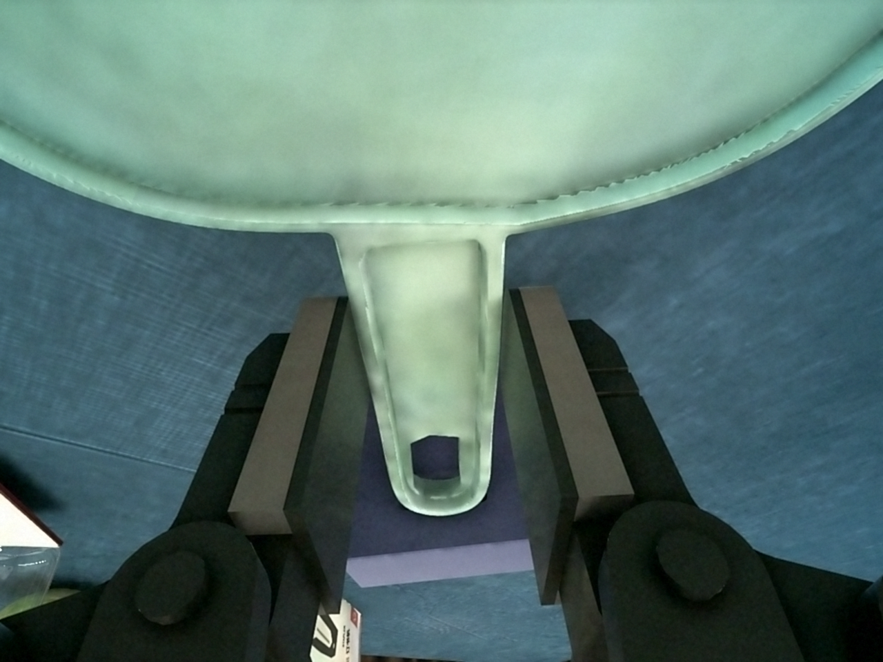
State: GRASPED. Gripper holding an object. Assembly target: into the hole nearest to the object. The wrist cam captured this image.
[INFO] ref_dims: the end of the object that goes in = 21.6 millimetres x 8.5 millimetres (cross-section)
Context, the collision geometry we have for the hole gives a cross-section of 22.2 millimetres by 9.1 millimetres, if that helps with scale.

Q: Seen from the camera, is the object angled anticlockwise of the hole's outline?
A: No
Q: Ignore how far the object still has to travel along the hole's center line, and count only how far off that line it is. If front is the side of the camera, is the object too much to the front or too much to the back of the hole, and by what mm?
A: Too much to the front, 4 mm.
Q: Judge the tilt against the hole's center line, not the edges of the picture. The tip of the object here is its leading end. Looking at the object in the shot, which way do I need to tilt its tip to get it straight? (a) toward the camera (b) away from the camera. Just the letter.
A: b
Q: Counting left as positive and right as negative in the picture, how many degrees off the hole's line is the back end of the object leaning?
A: -6°
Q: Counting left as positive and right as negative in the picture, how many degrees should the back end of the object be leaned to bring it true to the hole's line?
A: 6°
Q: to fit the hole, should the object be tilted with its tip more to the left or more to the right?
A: right
